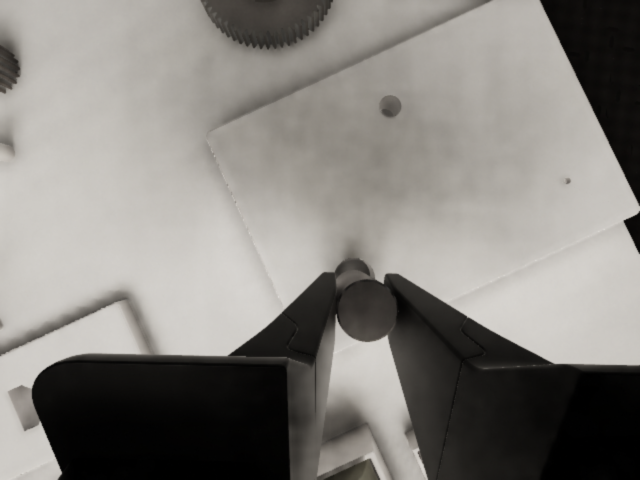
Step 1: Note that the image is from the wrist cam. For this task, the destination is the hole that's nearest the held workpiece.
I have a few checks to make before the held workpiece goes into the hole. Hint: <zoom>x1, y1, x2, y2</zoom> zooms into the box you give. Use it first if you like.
<zoom>310, 230, 410, 330</zoom>
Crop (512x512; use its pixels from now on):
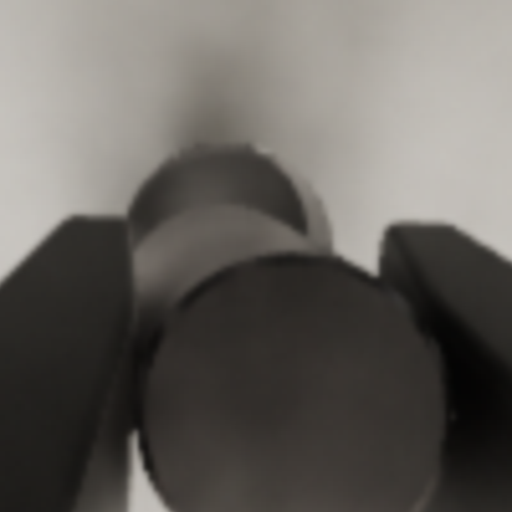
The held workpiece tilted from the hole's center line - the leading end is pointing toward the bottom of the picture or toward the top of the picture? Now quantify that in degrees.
1° down
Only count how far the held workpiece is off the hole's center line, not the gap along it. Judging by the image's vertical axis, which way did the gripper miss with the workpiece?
Down
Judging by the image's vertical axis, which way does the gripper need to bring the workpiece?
Up
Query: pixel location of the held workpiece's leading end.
(221, 306)
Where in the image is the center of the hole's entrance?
(226, 248)
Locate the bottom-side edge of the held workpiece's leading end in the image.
(222, 410)
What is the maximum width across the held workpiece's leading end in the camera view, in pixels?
207
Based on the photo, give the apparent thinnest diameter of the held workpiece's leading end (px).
203
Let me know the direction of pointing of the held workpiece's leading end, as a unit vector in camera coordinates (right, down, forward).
[0.02, 0.04, 1.00]
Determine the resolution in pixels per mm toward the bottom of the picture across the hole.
12.5
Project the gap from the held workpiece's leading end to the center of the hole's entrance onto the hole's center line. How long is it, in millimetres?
Can't tell exactly when looking along the axis: roughly 0 to 6 mm. A side view would help.
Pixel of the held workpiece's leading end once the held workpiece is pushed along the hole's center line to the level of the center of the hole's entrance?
(218, 302)
